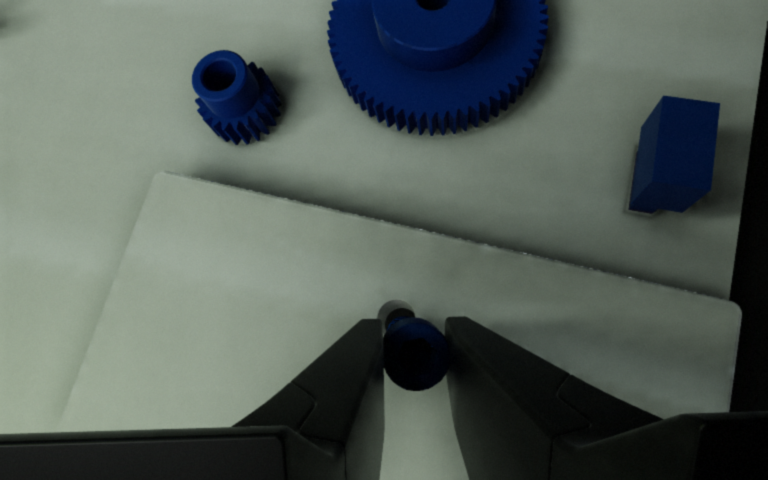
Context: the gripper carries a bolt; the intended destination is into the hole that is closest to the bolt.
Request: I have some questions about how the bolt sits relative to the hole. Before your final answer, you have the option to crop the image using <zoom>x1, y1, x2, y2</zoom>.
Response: <zoom>340, 250, 480, 390</zoom>
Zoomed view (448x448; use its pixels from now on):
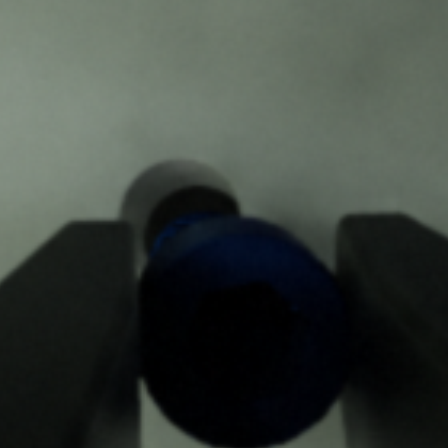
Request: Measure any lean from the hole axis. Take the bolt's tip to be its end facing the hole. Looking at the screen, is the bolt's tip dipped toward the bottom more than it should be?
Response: No
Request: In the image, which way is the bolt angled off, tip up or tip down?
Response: Tip up
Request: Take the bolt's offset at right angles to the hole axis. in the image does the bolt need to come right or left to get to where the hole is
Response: left
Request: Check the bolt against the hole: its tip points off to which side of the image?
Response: Left
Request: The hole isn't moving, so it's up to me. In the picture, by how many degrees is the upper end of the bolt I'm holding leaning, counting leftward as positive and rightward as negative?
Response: -10.1°
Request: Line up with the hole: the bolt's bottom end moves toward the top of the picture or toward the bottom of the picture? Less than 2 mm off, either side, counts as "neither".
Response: up
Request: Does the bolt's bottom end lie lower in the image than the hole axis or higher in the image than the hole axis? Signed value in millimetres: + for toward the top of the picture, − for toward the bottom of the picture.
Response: -3.7
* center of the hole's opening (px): (180, 219)
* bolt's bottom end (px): (203, 265)
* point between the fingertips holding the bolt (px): (231, 301)
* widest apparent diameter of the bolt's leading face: 113 px
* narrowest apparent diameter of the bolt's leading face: 109 px
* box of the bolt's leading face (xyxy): [148, 210, 258, 321]
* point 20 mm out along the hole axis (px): (147, 182)
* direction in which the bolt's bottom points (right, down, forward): [-0.05, 0.01, 1.00]
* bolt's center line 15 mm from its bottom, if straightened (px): (181, 243)
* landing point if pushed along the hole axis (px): (206, 268)
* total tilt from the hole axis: 17.6°
